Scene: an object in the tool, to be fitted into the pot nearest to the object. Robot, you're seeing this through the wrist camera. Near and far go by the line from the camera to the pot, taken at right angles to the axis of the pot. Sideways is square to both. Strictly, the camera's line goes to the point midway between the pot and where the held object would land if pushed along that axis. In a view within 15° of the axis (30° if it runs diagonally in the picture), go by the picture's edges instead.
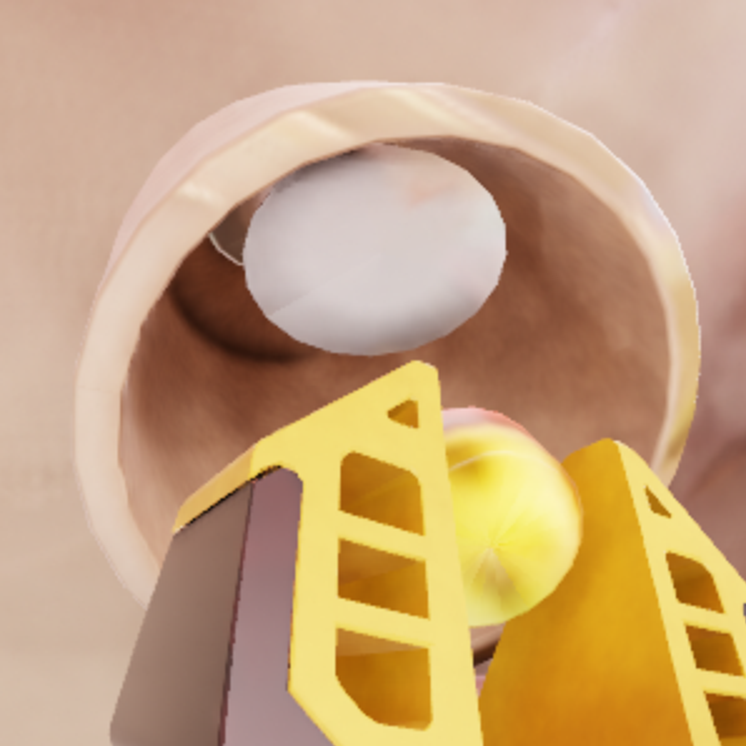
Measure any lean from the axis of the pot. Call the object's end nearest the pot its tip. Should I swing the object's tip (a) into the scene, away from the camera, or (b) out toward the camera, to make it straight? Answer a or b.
b
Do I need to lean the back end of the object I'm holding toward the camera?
No.
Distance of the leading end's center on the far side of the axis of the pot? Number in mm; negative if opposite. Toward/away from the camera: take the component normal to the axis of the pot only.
-2
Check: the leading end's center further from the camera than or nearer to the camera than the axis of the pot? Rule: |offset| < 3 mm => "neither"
neither
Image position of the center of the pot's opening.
(423, 439)
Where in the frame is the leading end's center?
(458, 497)
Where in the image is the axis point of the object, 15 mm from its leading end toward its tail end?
(486, 540)
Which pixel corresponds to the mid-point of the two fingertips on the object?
(511, 410)
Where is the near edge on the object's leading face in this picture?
(407, 426)
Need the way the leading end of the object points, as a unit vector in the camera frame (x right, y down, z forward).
[-0.32, -0.25, 0.91]
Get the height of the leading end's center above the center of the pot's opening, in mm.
23 mm
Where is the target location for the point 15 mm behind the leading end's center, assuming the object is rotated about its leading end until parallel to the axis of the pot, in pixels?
(494, 547)
